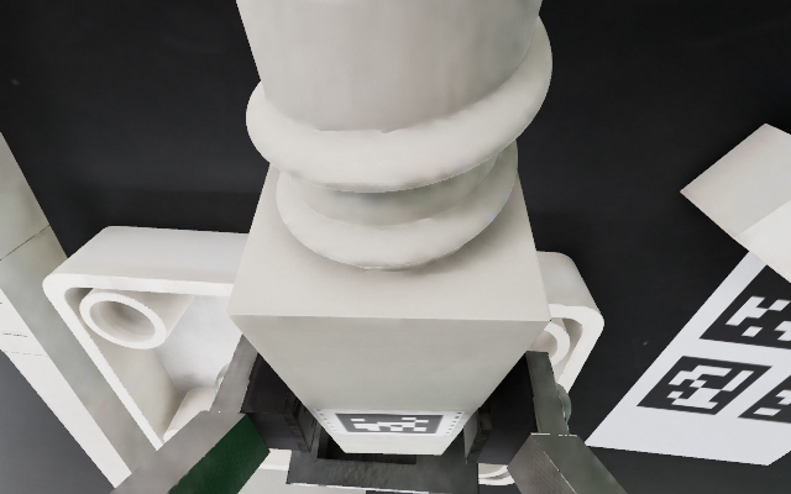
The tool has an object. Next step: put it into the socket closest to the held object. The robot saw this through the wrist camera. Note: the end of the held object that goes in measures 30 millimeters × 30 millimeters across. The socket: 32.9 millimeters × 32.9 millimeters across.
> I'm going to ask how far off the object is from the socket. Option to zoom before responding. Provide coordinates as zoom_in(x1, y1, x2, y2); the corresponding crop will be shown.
zoom_in(220, 104, 610, 494)
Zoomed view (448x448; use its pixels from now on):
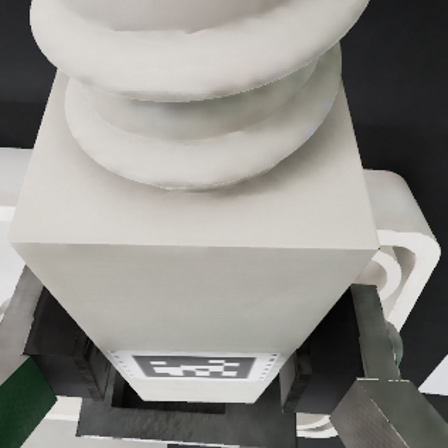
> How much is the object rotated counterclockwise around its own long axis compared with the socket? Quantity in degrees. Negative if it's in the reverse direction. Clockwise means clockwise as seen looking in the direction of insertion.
2
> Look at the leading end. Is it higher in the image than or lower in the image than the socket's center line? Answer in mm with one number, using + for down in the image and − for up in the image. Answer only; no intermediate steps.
-0.3
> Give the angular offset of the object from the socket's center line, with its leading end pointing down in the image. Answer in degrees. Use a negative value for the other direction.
3
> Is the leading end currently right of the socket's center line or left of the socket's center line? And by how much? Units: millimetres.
Right, 8.3 mm
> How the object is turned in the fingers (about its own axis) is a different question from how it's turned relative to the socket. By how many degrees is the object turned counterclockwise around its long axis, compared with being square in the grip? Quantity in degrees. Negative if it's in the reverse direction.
2
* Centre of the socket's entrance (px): [172, 349]
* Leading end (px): [199, 342]
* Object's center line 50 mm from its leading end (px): [199, 281]
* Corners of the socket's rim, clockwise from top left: [127, 292], [227, 298], [224, 414], [110, 407]
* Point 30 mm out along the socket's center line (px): [166, 330]
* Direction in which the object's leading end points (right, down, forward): [0.00, 0.57, 0.82]
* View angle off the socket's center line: 9°
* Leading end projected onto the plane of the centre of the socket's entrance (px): [199, 348]
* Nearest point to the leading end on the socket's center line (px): [170, 343]
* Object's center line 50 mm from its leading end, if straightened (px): [199, 296]
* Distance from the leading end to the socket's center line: 8.3 mm
